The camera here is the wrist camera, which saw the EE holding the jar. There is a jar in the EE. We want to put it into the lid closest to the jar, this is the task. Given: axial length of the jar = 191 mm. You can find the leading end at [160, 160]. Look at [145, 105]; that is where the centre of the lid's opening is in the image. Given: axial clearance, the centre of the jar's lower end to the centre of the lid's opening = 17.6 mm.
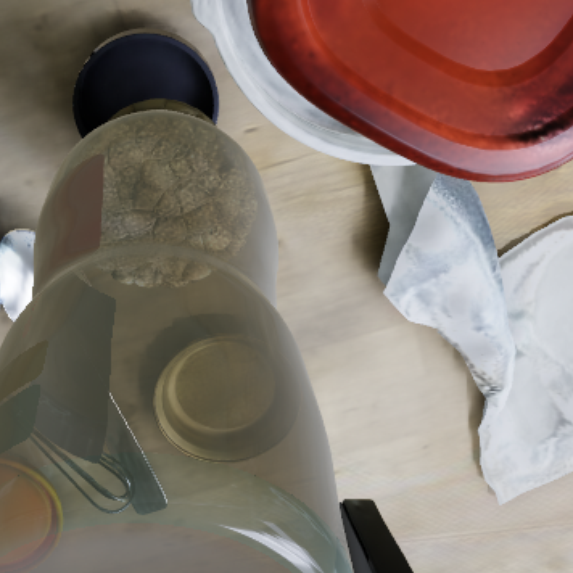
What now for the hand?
Tilt the jar's tail end 9° toward the viewer, pivoting on its leading end. Move the jar 8 mm to the left and 19 mm toward the viewer. Then push it straight in.
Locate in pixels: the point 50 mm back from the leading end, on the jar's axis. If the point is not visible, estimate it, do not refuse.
[158, 225]
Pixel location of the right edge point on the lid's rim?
[214, 110]
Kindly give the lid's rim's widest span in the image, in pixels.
136 px
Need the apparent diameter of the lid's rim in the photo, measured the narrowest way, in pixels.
130 px
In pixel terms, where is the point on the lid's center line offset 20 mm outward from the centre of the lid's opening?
[144, 118]
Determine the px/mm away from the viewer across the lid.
2.2
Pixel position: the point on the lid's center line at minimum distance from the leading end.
[144, 116]
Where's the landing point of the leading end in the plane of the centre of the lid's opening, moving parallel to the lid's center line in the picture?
[160, 147]
